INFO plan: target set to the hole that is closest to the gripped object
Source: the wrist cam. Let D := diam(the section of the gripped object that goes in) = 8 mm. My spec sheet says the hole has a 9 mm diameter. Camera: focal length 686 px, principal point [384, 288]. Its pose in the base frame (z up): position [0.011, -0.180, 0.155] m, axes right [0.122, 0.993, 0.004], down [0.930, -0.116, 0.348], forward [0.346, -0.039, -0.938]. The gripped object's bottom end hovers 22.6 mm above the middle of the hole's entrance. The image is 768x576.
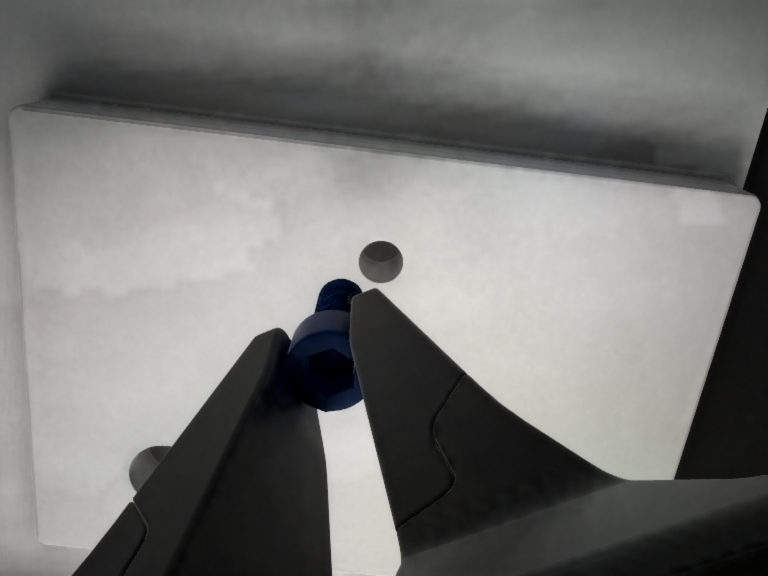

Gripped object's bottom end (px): [341, 299]
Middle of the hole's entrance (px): [381, 262]
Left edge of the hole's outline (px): [359, 260]
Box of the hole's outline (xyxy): [359, 241, 402, 282]
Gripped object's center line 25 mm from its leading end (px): [331, 362]
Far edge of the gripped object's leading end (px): [340, 320]
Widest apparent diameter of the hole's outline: 43 px
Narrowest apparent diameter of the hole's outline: 41 px
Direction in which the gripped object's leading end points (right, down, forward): [0.00, -0.34, 0.94]
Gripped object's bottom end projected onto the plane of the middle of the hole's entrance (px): [347, 259]

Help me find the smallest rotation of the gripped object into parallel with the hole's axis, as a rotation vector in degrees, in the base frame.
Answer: [0, 0, 0]

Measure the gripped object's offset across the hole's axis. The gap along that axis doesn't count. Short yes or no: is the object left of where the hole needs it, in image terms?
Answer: Yes

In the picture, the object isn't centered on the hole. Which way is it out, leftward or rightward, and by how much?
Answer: Leftward, 7.0 mm

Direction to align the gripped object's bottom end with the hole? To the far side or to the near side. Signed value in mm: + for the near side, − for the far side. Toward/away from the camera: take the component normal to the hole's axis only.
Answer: 0.0

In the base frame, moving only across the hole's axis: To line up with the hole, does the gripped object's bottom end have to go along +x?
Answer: Yes

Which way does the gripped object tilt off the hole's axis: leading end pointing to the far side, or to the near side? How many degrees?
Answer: 0°

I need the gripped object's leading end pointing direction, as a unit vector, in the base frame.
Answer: [0.01, 0.00, -1.00]
